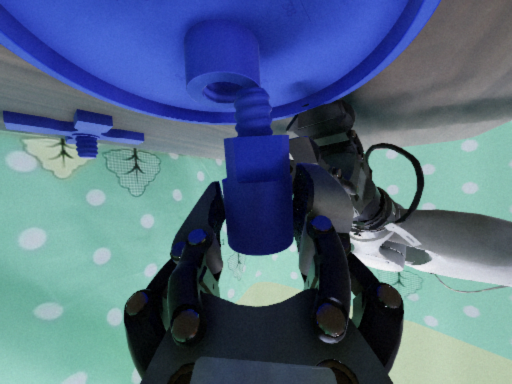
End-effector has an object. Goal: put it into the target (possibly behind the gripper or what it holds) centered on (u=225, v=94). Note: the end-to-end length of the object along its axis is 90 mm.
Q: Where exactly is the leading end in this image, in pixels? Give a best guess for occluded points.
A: (251, 91)

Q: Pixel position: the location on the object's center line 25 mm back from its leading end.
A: (254, 136)

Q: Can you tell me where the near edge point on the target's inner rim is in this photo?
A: (222, 82)

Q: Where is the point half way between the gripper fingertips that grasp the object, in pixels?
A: (257, 181)

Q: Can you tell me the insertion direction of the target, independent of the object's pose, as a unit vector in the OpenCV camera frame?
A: [-0.05, -1.00, -0.03]

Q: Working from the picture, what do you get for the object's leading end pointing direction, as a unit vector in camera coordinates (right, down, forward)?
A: [-0.06, -0.98, -0.20]

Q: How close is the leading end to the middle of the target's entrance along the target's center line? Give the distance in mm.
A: 2.1 mm

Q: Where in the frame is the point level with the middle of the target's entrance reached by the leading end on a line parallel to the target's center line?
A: (251, 87)

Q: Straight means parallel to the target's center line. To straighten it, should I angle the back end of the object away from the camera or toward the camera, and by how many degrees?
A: Toward the camera, 10 degrees

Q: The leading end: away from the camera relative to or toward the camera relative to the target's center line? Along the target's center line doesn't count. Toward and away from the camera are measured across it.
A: toward

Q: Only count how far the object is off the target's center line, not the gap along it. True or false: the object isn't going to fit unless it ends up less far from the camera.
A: False
